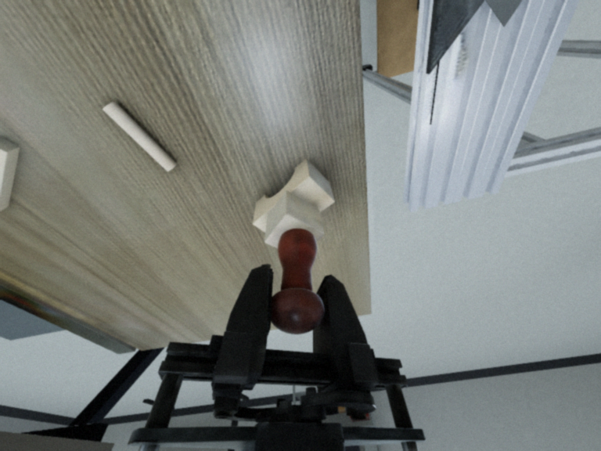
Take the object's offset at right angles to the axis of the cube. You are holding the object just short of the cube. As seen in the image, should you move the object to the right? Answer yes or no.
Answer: No
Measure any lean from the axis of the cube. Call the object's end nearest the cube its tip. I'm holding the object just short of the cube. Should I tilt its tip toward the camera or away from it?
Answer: Away from the camera.
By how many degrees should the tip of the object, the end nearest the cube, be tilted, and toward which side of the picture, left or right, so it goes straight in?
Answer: 3.6° to the left
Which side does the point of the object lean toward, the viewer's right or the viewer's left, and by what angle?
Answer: The viewer's right, 3.6°
